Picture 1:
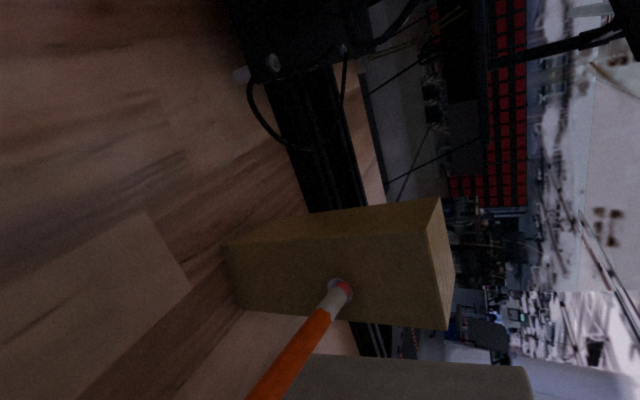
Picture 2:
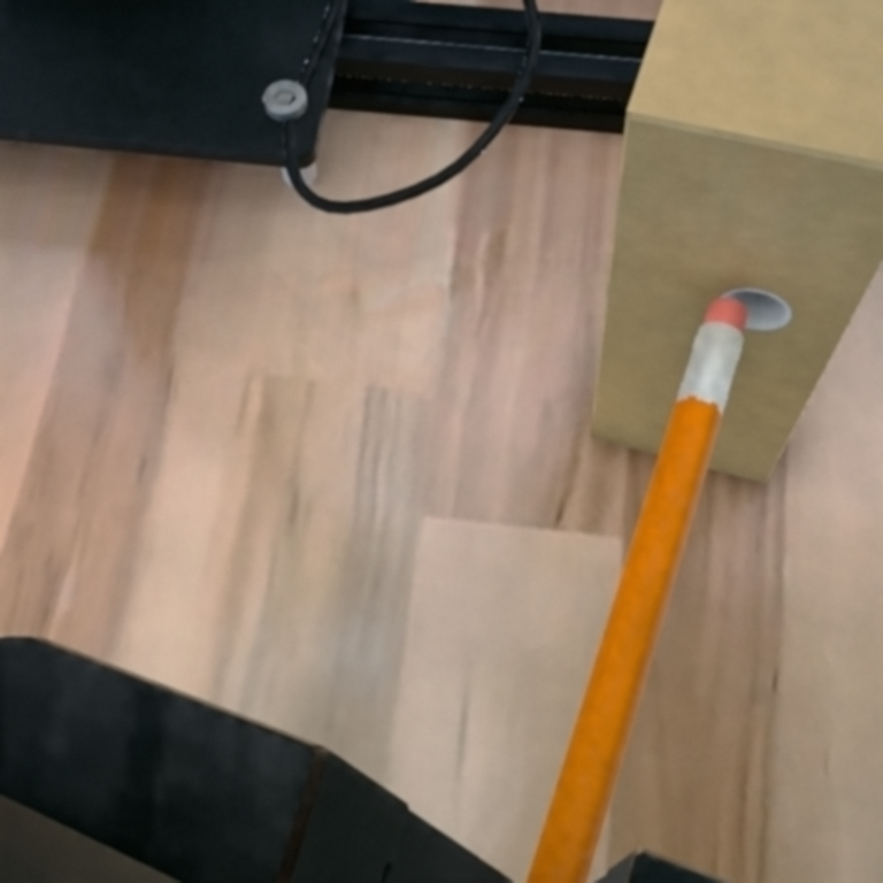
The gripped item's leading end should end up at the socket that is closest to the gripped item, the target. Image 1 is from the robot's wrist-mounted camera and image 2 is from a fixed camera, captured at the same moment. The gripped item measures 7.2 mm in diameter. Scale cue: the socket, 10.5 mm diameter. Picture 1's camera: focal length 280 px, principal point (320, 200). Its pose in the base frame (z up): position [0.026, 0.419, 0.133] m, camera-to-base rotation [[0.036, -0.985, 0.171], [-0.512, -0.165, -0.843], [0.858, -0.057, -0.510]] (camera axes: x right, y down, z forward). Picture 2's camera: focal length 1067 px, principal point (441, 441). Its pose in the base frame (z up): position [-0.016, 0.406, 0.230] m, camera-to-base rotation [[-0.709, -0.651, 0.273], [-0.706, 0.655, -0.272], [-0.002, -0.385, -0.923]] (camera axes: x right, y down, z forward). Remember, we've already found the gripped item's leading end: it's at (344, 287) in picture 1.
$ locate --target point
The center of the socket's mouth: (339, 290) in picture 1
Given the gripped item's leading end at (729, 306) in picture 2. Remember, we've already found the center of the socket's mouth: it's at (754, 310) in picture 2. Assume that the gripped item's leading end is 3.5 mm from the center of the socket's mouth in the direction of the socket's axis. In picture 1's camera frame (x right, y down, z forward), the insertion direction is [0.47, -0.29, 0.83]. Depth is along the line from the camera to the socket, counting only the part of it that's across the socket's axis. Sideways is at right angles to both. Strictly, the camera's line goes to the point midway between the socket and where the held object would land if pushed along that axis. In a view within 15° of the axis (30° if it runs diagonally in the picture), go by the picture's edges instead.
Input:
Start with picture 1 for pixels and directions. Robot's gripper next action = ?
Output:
Swing the gripped item's tail end 3° farther from the camera, pivoting on its leading end. Move the gripped item 6 mm farther from the camera. Then guide it straight in.
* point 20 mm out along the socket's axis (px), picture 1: (316, 322)
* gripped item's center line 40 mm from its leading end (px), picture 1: (288, 364)
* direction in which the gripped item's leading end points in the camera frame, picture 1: [0.45, -0.26, 0.85]
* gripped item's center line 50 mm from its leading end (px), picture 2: (642, 595)
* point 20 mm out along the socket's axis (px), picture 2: (727, 417)
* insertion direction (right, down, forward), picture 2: [0.31, -0.88, 0.36]
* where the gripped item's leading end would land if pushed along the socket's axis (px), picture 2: (734, 288)
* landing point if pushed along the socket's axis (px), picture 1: (347, 282)
